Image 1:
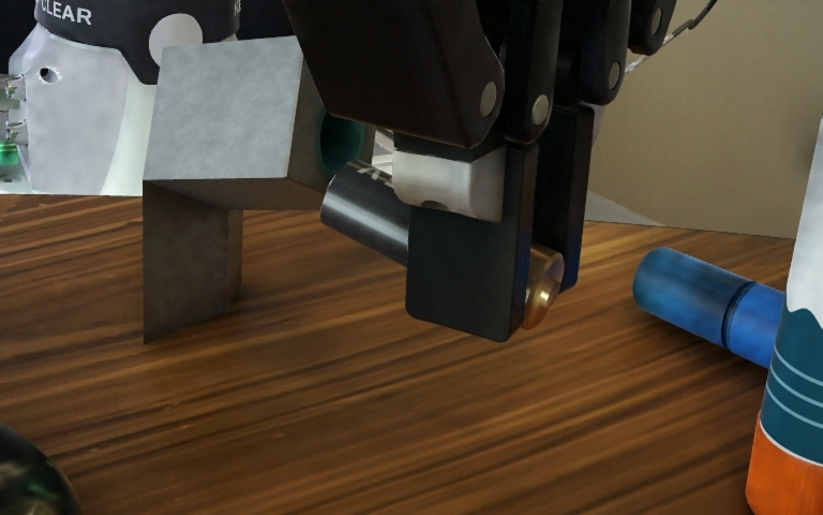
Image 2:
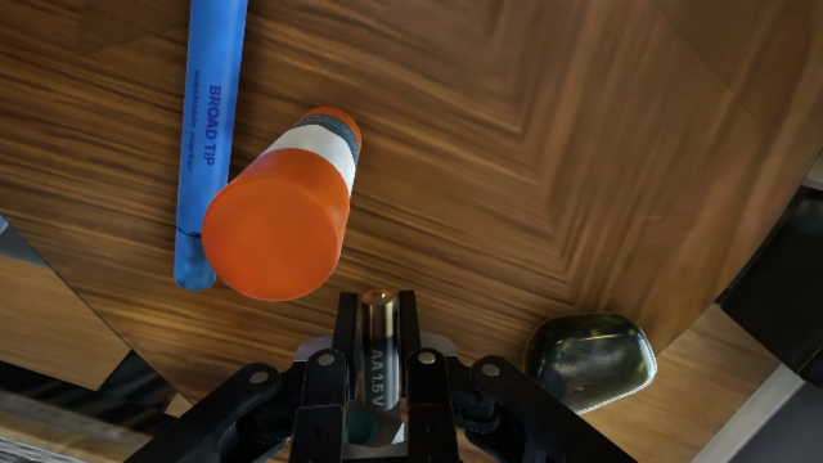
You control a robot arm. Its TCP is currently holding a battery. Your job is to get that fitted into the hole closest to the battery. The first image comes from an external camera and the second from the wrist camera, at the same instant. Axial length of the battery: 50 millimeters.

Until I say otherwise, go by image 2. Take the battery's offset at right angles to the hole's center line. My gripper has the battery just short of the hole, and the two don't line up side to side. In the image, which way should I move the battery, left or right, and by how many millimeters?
Left, 12 mm
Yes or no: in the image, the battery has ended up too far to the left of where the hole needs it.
No
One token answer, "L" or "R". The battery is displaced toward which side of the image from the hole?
R
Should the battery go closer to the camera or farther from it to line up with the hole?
Closer
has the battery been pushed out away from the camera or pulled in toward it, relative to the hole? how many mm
pushed out away from the camera, 8 mm
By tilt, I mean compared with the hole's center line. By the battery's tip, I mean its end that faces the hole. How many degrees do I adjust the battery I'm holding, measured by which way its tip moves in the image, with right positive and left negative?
3°
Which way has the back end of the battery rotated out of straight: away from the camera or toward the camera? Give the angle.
Away from the camera, 24°
